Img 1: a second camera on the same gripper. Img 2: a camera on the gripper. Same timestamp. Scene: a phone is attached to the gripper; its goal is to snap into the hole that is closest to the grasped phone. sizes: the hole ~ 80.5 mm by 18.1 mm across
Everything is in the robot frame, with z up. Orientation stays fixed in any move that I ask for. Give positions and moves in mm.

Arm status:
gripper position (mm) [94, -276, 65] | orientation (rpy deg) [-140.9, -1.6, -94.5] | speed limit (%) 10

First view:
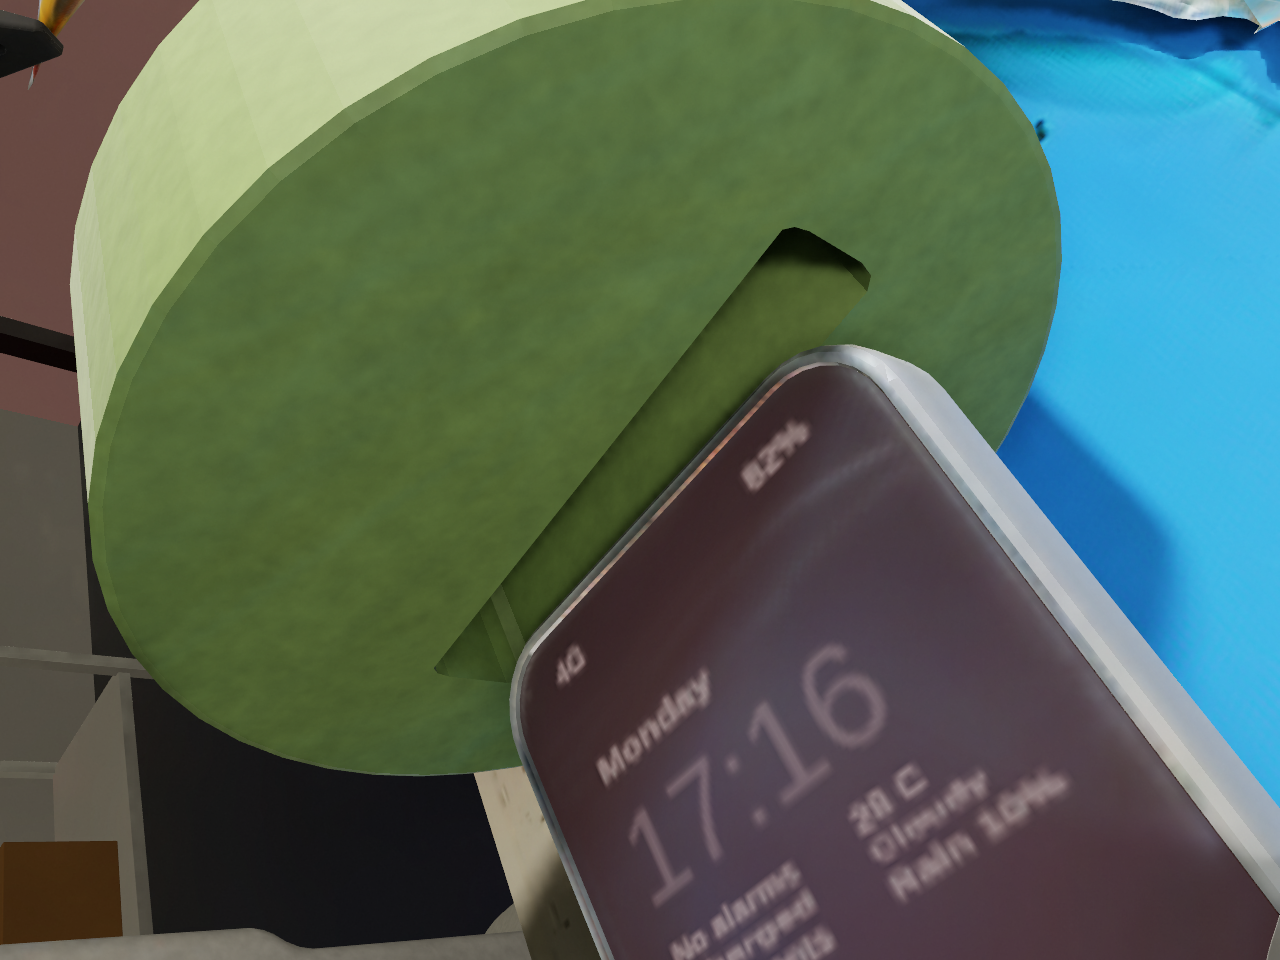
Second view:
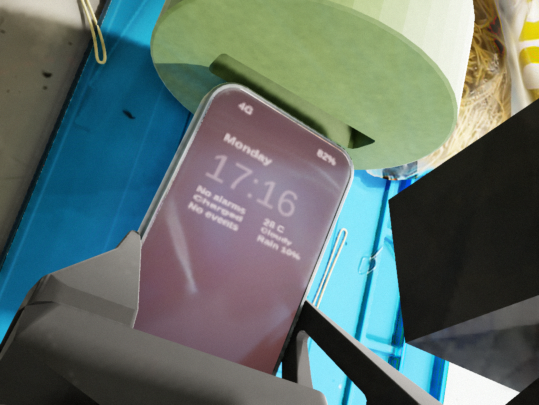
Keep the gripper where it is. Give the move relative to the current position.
[0, 0, 0]
